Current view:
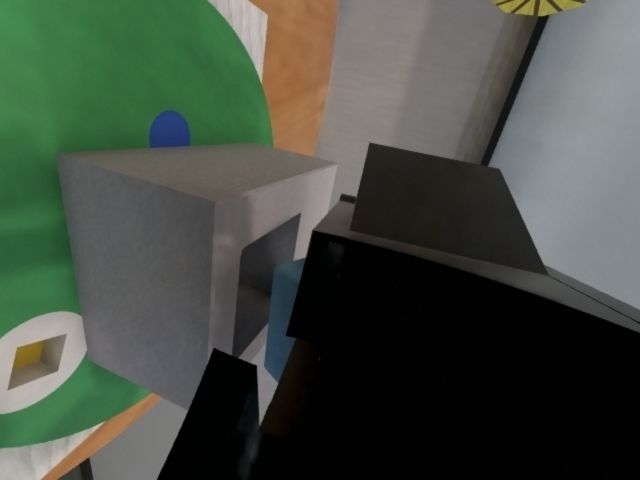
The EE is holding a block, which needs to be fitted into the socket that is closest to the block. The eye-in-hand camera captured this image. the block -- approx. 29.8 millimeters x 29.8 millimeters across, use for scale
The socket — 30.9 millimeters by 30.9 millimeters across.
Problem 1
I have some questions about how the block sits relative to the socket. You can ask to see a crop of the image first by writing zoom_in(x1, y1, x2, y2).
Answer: zoom_in(180, 160, 430, 410)
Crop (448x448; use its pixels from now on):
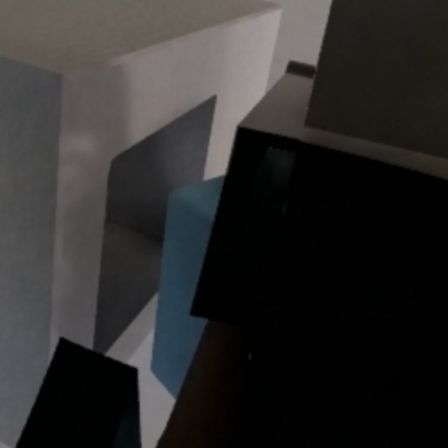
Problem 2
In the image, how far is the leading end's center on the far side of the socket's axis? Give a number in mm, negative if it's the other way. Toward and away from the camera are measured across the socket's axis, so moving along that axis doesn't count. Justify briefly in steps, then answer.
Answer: Leading end at [239, 249], socket at [160, 218]
Gap along the axis ≈ 11.7 mm
Pushed straight in, it lands at [168, 223]
Its miss has a component of 9.2 px farther from the camera
Scale that way ≈ 2.26 px/mm
Offset = 9.2 / 2.26 = 4.1 mm
Final answer: 4.1
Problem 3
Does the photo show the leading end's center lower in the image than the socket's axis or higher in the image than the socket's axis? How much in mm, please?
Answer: 0.4 mm lower
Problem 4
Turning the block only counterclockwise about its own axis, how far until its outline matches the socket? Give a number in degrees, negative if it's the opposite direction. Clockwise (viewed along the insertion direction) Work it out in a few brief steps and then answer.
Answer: Across its leading end, its midline runs from [225, 325] to [255, 160]
Matched to the socket, that would run from [222, 327] to [259, 159]
So it's rolled about 3° counterclockwise
Final answer: -3
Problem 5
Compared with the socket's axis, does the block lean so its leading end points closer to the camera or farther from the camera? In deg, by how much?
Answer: 22° farther
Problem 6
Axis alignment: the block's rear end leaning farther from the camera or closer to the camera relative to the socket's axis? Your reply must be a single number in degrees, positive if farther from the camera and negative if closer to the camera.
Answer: -22
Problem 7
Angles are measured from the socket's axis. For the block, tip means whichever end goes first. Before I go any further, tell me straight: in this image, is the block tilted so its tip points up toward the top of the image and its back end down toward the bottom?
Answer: Yes
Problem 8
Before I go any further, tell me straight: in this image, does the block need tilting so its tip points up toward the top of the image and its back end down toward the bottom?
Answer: No
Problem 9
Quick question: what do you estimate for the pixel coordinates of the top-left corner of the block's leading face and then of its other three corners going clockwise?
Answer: [165, 189], [323, 138], [287, 288], [146, 371]
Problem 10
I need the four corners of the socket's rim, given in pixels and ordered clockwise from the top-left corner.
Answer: [109, 160], [217, 92], [190, 252], [90, 371]
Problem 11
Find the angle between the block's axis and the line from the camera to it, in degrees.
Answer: 59
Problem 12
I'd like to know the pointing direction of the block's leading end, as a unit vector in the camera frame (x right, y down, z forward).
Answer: [-0.69, -0.41, 0.60]
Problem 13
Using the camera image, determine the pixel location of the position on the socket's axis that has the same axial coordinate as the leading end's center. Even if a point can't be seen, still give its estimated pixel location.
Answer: [235, 244]
